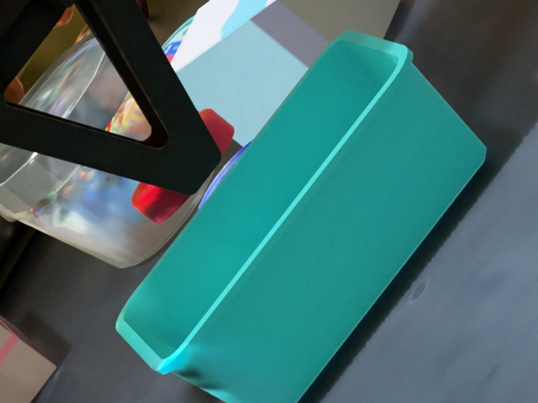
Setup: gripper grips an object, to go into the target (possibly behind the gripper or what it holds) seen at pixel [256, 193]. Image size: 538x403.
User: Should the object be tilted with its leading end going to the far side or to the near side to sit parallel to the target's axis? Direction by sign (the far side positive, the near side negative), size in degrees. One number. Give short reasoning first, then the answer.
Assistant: If it were straight, the object would be seen about 74° from end-on
It's seen about 82° from end-on
Its back end leans 82 - 74 = 8° to the far side, so its leading end points to the near side
Answer: 8
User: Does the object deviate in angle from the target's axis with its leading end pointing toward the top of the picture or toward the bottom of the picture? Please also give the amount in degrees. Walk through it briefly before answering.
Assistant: Leading end at (195, 176)
10 mm back along its center line: (168, 154)
If it were straight, that would be at (168, 155)
The difference has a component of 0.4 px toward the top of the picture
At about 3.54 px/mm, that's 0.4 / 3.54 = 0.1 mm
Its back end leans asin(0.1 / 10) = 1° that way, so its leading end points toward the bottom of the picture
Answer: 1° down
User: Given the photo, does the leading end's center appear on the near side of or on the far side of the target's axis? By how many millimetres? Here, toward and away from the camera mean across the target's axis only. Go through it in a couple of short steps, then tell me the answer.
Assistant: Leading end at (195, 176), target at (256, 193)
Gap along the axis ≈ 8.6 mm
Pushed straight in, it lands at (218, 194)
Its miss has a component of 29.2 px to the far side
Scale that way ≈ 1.03 px/mm
Offset = 29.2 / 1.03 = 28.3 mm
Answer: 28.3 mm to the far side
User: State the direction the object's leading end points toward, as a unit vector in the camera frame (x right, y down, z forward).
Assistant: [0.76, 0.62, 0.17]
